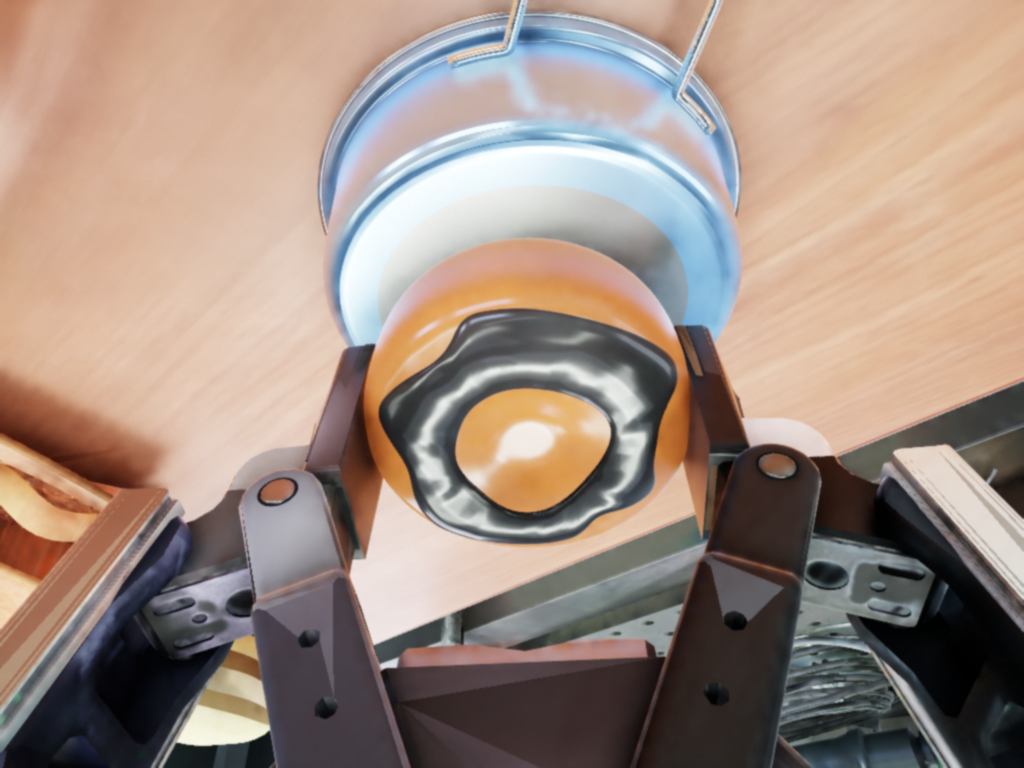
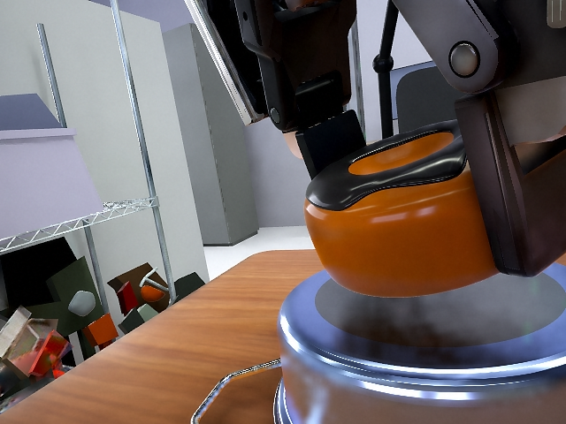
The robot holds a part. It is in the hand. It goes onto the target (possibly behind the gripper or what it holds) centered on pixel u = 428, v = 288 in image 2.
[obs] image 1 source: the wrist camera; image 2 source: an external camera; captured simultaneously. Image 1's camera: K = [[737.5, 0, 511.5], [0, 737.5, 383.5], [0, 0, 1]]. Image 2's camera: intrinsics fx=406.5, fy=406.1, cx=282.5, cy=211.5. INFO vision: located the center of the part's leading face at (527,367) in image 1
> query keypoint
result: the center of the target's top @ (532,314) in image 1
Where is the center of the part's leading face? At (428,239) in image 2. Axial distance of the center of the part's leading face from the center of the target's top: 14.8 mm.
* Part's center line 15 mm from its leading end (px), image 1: (527,413)
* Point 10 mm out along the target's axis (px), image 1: (533,348)
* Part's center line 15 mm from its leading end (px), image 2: (412,190)
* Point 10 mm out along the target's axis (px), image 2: (425,255)
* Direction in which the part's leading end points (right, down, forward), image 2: [0.37, 0.89, 0.27]
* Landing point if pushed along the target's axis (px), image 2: (432,289)
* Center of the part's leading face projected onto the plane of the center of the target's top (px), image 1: (525,315)
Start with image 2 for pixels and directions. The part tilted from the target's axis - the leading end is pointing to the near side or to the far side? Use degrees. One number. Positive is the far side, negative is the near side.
10.3
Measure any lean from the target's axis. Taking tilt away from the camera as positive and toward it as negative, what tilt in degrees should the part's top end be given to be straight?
+10.3°
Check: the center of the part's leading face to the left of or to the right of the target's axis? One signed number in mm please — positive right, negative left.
1.1
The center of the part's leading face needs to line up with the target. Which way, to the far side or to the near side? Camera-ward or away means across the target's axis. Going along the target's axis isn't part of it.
Far side
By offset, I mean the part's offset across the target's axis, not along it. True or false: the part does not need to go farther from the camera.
False
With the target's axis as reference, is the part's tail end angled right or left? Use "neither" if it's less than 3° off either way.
Left
